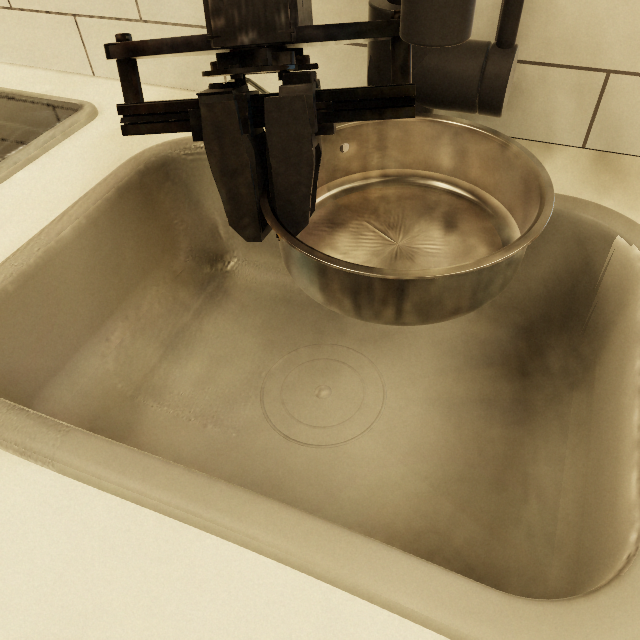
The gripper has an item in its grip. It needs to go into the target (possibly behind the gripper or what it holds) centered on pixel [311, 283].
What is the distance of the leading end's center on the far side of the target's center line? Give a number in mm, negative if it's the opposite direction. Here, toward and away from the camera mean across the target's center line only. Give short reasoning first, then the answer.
Leading end at (397, 245), target at (311, 283)
Gap along the axis ≈ 1.3 mm
Pushed straight in, it lands at (397, 248)
Its miss has a component of 34.2 px further from the camera
Scale that way ≈ 1.77 px/mm
Offset = 34.2 / 1.77 = 19.3 mm
So: 19.3
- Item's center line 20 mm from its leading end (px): (400, 201)
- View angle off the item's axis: 51°
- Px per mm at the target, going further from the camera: 1.9
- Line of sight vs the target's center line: 47°
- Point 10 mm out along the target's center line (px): (309, 262)
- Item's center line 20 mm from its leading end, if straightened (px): (401, 201)
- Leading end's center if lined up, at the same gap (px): (310, 280)
